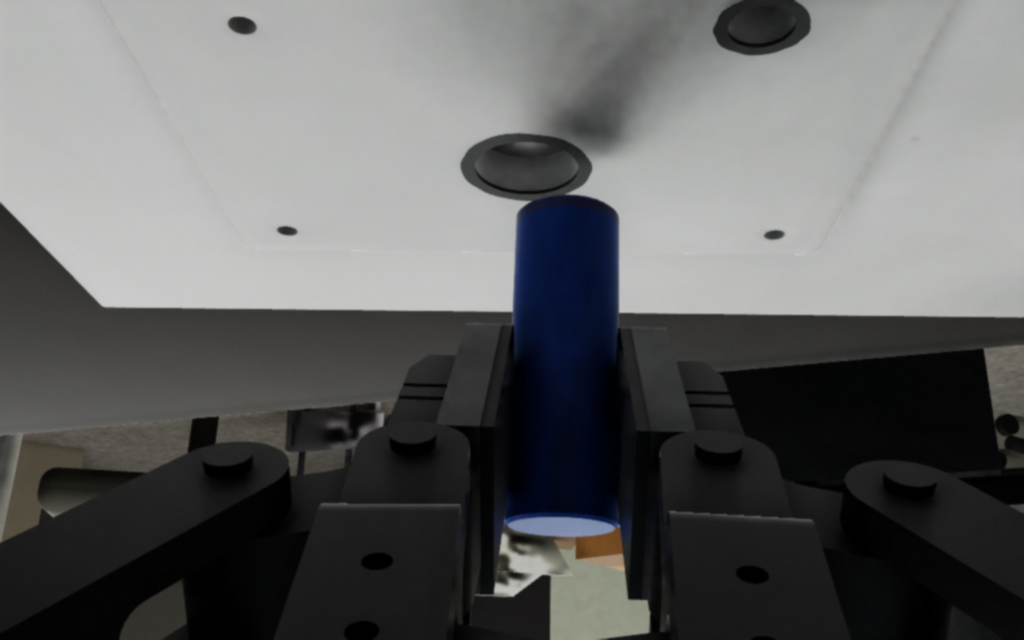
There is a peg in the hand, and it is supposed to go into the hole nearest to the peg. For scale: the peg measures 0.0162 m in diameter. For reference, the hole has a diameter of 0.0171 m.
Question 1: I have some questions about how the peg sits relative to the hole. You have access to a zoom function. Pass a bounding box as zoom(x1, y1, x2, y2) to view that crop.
zoom(370, 0, 930, 560)
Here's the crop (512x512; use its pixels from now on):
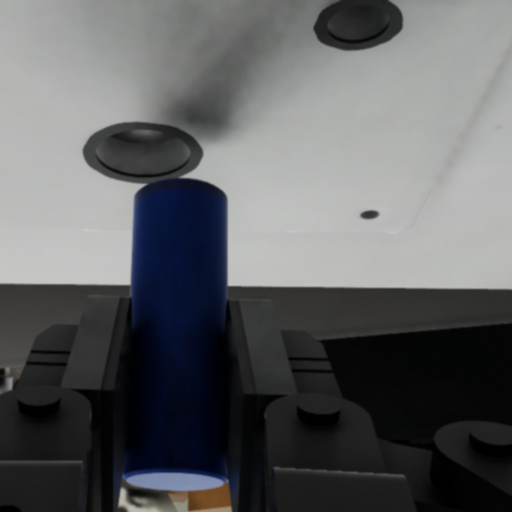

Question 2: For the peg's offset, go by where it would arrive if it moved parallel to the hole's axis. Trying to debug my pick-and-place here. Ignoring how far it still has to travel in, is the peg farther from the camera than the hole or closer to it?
Closer

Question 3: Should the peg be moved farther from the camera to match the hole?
Yes

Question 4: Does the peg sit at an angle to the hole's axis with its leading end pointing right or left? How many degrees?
Right, 1°

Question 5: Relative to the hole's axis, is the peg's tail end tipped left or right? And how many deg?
Left, 1°

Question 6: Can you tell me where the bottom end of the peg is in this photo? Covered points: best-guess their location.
(180, 198)

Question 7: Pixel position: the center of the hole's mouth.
(143, 154)

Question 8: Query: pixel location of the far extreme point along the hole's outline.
(143, 177)

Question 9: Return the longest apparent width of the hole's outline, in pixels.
95 px

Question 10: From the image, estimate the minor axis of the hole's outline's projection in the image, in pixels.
47 px

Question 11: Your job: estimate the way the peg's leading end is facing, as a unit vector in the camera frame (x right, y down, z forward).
[0.04, -0.93, 0.36]

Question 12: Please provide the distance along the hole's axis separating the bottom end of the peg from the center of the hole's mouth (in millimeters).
10.8 mm

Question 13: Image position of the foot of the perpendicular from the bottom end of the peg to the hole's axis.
(141, 208)

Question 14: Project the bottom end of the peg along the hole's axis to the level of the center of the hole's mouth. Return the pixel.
(181, 143)
